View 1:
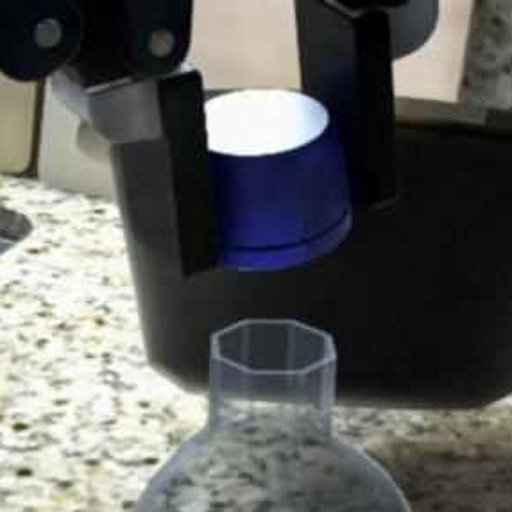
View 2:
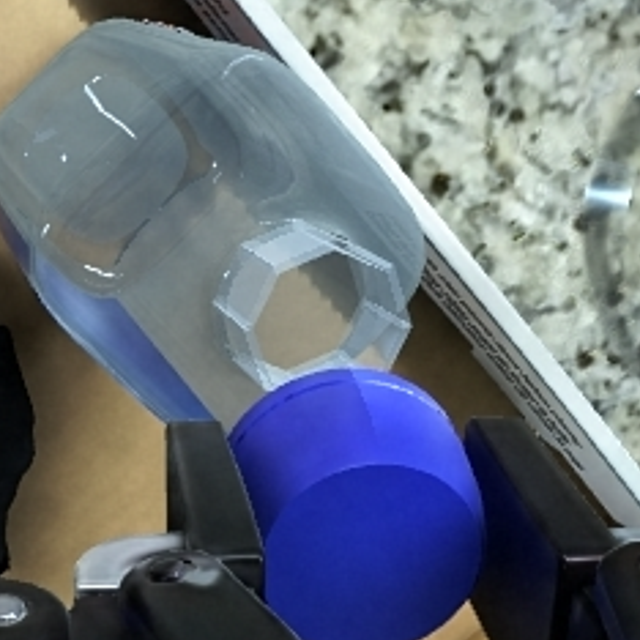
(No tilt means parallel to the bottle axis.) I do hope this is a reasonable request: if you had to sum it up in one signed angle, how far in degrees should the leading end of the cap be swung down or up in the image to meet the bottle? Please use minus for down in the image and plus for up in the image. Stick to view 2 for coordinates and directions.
-5°

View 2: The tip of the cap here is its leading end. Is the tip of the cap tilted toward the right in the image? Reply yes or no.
yes

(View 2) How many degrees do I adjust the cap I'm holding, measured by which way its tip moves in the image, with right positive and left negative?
-9°

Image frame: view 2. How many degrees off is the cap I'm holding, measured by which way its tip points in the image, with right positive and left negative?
9°

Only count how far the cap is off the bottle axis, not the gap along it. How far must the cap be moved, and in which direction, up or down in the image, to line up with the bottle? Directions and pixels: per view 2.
12 mm up

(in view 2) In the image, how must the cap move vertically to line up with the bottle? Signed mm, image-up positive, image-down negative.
+12 mm

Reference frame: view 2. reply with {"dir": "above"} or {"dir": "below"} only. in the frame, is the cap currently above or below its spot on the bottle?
{"dir": "below"}

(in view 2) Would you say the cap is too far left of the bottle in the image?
Yes
